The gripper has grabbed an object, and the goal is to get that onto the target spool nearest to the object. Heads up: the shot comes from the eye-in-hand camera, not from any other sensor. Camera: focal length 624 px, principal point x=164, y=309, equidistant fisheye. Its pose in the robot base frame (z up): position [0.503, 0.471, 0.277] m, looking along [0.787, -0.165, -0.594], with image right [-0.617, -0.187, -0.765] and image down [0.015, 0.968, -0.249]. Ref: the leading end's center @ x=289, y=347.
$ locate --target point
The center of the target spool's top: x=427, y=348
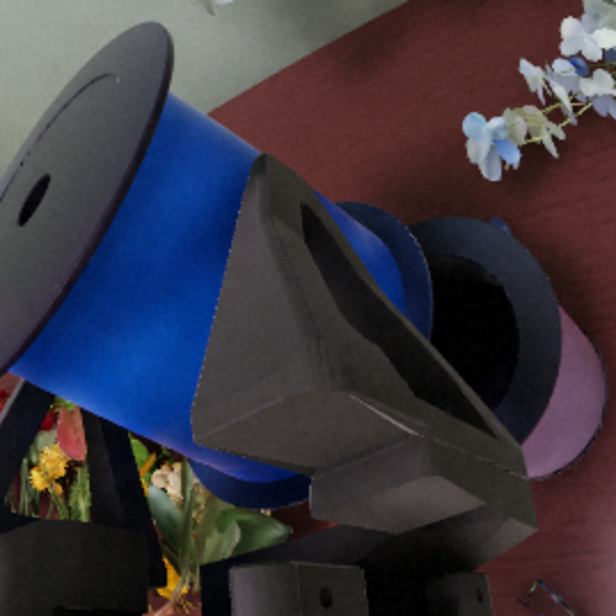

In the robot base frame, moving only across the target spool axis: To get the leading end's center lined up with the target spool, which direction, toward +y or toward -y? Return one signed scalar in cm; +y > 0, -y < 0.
-0.75
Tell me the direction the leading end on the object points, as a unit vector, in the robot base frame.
[-0.09, 0.18, -0.98]
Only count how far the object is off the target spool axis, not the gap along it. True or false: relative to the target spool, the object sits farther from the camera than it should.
True
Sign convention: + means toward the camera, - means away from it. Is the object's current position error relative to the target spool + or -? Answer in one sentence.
The error is -.
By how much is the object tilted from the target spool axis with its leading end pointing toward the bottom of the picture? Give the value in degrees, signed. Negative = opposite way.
9
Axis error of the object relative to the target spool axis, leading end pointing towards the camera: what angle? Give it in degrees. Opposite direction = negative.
8
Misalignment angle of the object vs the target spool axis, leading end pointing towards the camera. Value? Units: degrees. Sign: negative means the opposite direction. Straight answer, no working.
8
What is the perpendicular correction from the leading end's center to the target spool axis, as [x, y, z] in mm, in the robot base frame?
[-26.8, -7.5, 0.0]
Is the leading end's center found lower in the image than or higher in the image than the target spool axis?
lower
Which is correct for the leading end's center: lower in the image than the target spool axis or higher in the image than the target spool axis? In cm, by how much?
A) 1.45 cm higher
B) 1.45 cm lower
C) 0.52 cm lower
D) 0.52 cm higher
B
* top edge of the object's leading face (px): x=360, y=204
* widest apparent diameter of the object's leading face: 330 px
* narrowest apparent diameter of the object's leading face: 219 px
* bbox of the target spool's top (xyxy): [317, 216, 558, 489]
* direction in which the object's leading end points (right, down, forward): [0.77, 0.42, 0.48]
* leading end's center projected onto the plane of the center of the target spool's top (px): x=354, y=368
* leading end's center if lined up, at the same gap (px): x=369, y=322
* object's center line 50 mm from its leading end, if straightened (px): x=157, y=303
